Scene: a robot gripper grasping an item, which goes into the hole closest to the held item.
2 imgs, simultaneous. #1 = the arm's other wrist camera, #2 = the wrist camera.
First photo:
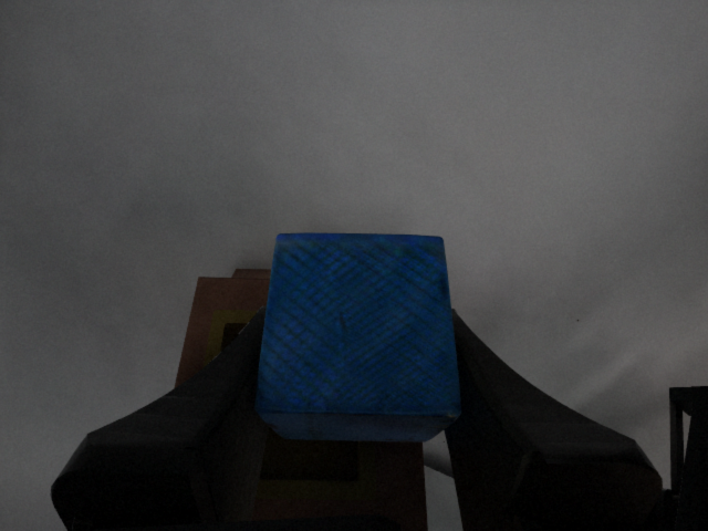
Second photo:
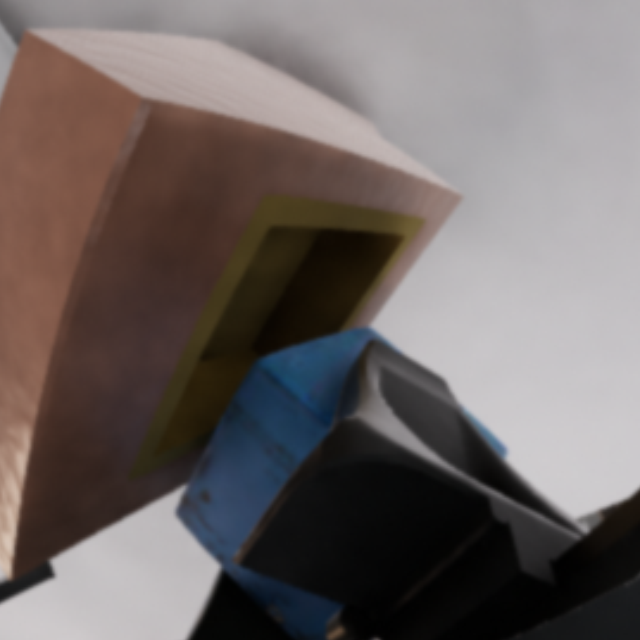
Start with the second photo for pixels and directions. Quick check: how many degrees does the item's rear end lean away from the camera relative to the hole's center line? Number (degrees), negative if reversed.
0

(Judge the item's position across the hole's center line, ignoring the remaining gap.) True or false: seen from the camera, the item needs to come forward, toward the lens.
True

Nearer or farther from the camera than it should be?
farther

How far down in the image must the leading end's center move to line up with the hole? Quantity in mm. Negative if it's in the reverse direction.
-15.5

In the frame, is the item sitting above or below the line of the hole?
Below

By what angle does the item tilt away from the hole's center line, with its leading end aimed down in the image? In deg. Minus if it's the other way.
1
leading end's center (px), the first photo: (356, 366)
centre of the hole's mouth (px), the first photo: (286, 395)
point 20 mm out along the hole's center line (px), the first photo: (279, 381)
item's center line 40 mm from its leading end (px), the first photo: (357, 326)
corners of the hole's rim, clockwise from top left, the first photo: (225, 322), (360, 325), (359, 481), (198, 478)
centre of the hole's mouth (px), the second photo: (288, 333)
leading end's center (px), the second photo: (272, 413)
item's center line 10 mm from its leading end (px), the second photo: (301, 440)
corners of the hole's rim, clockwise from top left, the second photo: (270, 224), (406, 235), (297, 393), (152, 457)
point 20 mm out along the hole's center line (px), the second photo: (356, 396)
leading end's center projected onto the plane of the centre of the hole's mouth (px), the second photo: (263, 404)
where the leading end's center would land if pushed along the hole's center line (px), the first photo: (356, 369)

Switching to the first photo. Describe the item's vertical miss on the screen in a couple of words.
Too far up
